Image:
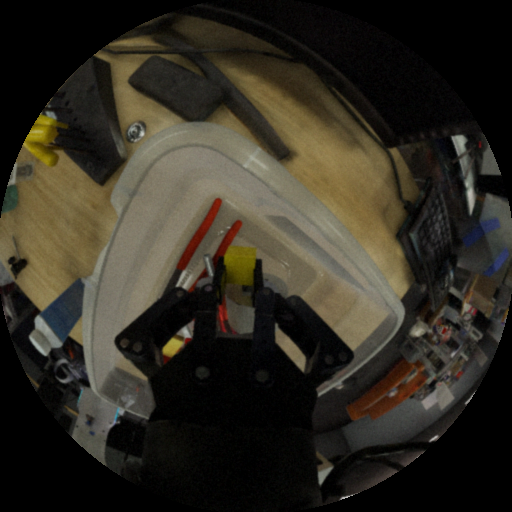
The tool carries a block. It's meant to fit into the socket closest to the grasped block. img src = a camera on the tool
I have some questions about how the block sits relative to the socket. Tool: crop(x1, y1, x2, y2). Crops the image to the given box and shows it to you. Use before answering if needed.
crop(170, 210, 280, 320)
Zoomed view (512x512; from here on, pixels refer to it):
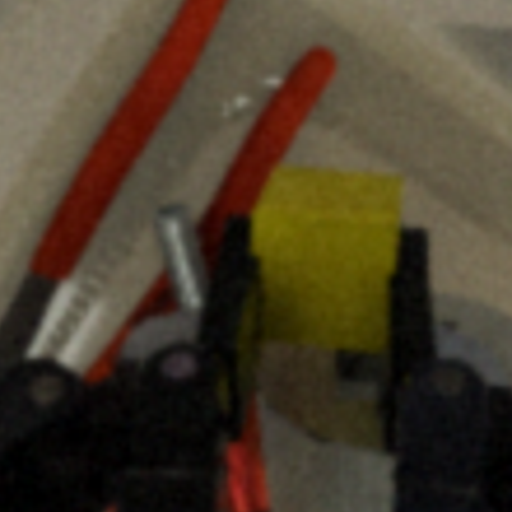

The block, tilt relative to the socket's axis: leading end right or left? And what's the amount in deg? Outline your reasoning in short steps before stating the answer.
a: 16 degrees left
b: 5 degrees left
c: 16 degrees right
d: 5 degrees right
Leading end at [325, 314]
20 mm back along its center line: [331, 217]
If it were straight, that would be at [321, 218]
The difference has a component of 10.3 px right
At about 5.48 px/mm, that's 10.3 / 5.48 = 1.9 mm
Its back end leans asin(1.9 / 20) = 5° that way, so its leading end points left
Final answer: b

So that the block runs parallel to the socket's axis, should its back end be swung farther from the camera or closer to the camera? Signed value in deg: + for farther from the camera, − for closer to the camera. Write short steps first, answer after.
If it were straight, the block would be seen about 60° from end-on
It's seen about 61° from end-on
Its back end leans 61 - 60 = 1° farther from the camera, so its leading end points closer to the camera
Final answer: -1
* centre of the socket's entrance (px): [401, 358]
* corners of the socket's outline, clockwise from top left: [334, 327], [457, 321], [477, 393], [337, 400]
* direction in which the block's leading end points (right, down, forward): [-0.09, 0.93, 0.37]
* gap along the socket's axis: 10.5 mm
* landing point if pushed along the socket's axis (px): [327, 359]
